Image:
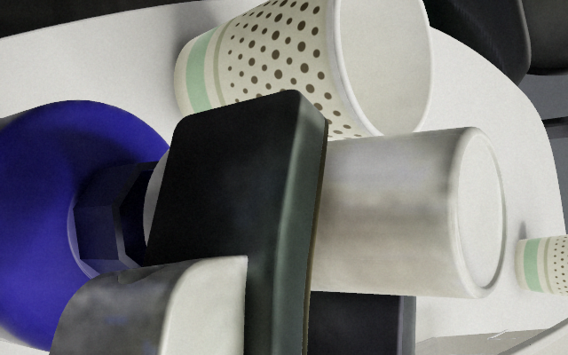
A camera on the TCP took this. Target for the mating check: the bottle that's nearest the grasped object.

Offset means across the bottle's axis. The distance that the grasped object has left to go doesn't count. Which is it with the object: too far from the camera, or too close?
Too far from the camera, 2.0 mm.
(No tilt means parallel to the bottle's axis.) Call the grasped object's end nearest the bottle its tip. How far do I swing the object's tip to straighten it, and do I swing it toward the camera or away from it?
4°, away from the camera
